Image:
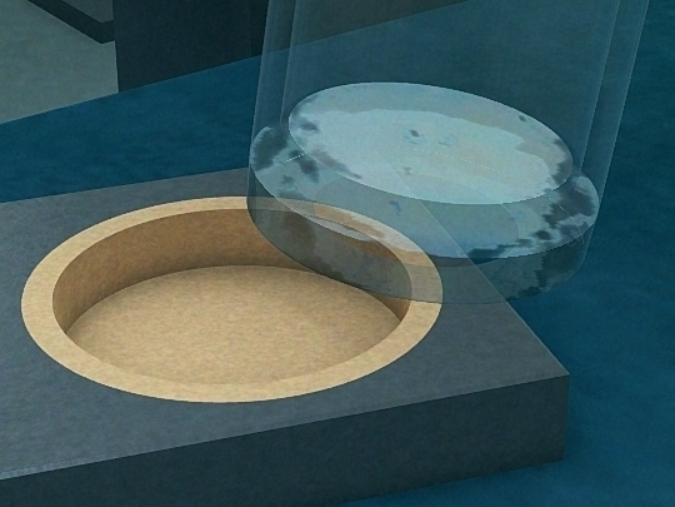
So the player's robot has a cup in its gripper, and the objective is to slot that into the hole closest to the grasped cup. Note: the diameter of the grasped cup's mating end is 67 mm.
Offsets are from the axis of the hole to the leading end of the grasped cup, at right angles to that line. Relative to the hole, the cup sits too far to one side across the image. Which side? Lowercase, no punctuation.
right

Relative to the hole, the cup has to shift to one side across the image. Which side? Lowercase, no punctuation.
left

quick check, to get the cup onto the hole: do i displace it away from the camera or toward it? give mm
toward the camera, 14.2 mm

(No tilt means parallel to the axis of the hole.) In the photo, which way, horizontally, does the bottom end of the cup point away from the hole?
Left
